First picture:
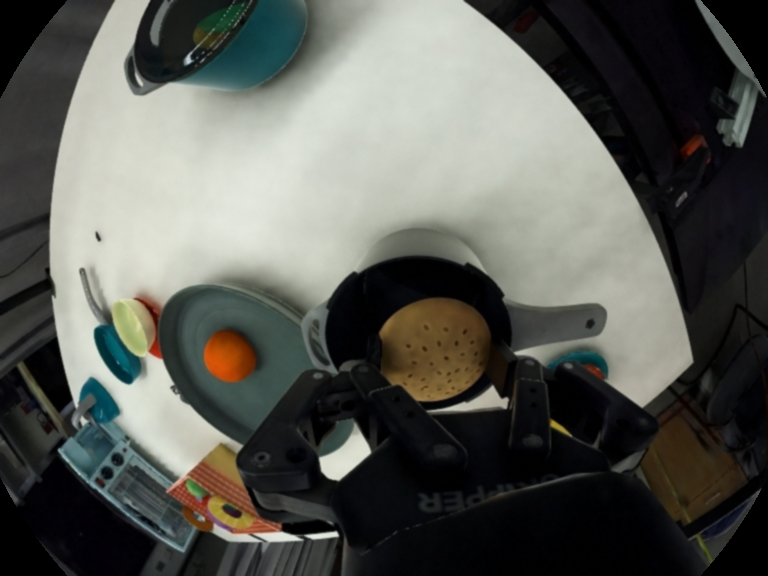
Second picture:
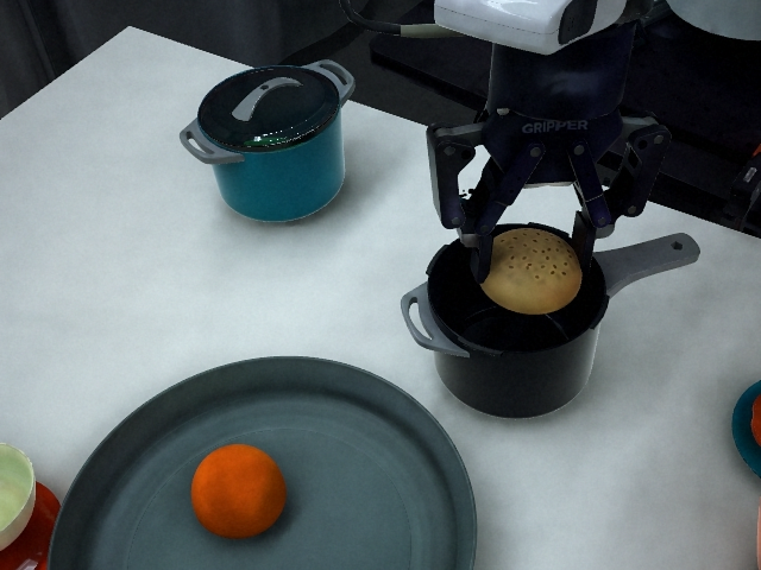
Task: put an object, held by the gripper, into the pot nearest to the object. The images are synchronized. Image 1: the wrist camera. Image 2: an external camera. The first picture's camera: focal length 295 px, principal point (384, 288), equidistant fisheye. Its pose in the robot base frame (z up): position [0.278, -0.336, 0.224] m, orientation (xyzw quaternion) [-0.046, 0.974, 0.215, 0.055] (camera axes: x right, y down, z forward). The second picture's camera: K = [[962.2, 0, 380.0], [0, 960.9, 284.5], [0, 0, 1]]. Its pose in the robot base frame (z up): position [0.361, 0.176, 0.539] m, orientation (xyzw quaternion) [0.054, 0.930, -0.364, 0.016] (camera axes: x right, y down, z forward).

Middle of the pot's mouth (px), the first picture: (417, 347)
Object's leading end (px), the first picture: (433, 348)
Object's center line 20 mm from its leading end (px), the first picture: (437, 371)
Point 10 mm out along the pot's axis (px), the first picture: (417, 357)
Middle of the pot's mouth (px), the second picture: (515, 285)
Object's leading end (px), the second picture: (528, 276)
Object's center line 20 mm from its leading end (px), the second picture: (533, 254)
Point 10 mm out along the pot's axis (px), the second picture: (516, 274)
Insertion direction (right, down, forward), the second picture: [0.07, 0.67, 0.73]
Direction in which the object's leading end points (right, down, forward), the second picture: [-0.03, 0.68, 0.73]
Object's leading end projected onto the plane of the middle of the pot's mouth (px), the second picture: (528, 280)
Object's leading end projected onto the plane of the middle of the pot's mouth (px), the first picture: (432, 344)

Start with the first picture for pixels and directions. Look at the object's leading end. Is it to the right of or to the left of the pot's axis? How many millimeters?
Right, 8.9 mm

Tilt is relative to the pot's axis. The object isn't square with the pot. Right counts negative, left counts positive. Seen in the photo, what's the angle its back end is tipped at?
-6°

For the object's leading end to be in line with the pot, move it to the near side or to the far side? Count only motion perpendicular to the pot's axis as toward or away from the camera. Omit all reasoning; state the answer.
Far side

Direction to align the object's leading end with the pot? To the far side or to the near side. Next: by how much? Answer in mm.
Far side, 1.7 mm

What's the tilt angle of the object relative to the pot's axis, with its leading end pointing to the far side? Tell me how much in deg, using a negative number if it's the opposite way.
-1
